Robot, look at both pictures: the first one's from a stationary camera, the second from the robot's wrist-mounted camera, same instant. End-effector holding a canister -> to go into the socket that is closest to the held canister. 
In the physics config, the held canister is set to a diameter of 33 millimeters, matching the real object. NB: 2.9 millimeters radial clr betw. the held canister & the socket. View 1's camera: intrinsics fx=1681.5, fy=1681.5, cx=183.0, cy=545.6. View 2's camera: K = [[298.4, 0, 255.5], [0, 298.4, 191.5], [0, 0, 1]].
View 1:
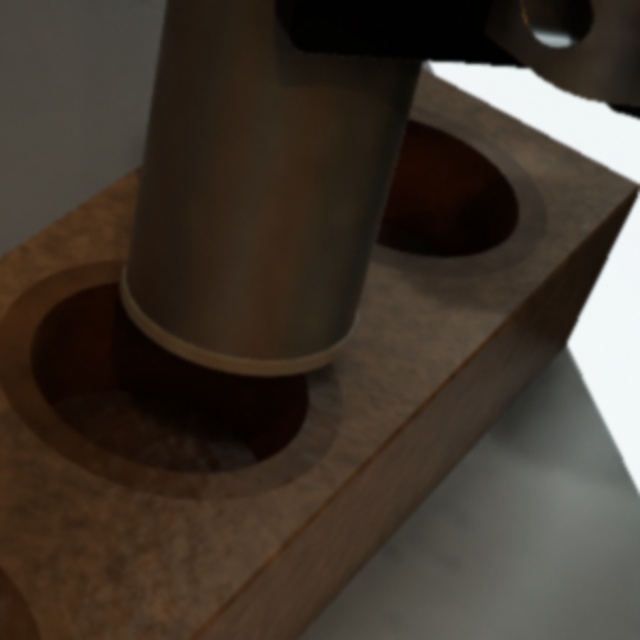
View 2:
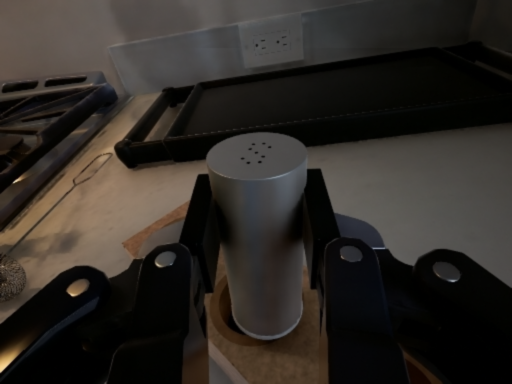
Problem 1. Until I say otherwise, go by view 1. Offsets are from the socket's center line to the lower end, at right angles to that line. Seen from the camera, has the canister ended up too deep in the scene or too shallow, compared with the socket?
Too deep

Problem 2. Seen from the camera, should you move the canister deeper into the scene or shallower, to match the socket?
Shallower

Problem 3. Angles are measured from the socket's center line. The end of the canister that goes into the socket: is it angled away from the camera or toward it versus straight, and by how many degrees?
Toward the camera, 4°

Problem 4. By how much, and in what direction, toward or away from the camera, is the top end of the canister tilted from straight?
4° away from the camera

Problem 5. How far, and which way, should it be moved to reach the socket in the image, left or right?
6 mm left

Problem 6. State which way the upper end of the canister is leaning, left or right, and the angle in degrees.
Left, 4 degrees

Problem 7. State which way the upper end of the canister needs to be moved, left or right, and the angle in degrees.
Right, 4 degrees
